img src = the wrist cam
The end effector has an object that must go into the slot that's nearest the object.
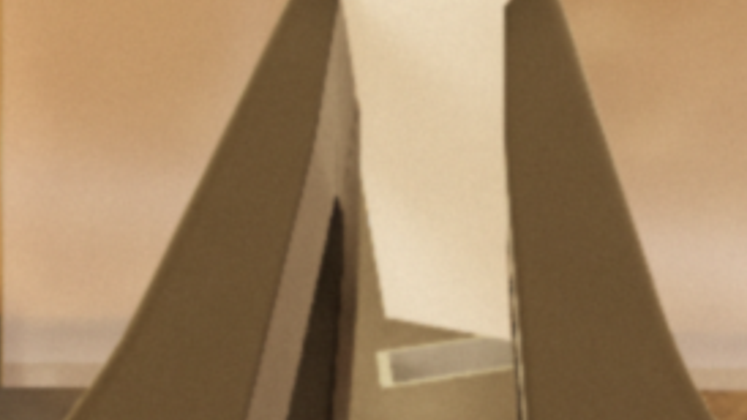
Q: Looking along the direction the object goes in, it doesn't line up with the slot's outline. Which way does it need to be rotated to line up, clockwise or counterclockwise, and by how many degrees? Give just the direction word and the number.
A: counterclockwise 21

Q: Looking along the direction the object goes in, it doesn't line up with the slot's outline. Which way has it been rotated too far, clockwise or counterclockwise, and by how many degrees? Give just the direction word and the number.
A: clockwise 21

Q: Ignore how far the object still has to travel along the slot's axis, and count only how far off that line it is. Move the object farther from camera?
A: No

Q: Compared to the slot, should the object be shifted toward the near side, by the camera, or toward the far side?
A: Toward the near side, 3 mm.

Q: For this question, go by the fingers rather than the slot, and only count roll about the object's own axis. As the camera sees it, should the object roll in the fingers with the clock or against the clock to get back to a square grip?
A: against the clock

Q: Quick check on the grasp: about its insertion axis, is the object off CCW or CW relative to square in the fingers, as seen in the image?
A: CW

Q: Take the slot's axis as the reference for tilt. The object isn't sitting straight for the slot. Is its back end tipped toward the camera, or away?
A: Toward

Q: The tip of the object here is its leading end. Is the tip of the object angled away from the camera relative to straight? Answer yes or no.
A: yes
